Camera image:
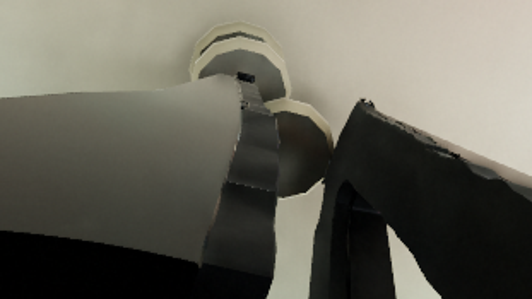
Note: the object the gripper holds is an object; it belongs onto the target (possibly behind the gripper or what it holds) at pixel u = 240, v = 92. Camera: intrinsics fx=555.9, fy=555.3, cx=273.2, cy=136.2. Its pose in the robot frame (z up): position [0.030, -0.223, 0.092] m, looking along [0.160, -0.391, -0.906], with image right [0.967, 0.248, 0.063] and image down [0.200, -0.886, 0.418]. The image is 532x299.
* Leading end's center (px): [282, 145]
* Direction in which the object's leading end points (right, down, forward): [-0.04, -0.33, 0.94]
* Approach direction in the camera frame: [-0.06, -0.42, 0.91]
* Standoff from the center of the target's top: 0.24 cm
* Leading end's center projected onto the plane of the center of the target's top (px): [281, 139]
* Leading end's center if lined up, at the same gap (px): [240, 98]
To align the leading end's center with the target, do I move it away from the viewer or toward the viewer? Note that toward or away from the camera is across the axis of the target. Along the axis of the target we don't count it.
Toward
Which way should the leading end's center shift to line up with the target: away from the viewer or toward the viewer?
Toward
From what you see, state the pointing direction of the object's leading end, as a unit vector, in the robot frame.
[0.04, -0.09, -1.00]
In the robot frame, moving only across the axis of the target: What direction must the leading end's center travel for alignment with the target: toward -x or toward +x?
-x
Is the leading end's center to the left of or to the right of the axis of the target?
Right
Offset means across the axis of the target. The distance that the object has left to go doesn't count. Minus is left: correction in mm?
-5.6 mm
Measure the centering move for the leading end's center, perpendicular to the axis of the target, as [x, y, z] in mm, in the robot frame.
[-8.2, 6.4, 0.0]
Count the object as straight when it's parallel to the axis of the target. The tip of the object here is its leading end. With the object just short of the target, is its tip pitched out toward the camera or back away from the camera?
Back away from the camera
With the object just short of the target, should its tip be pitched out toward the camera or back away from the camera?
Out toward the camera
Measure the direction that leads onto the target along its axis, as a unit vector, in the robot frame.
[0.00, 0.00, -1.00]
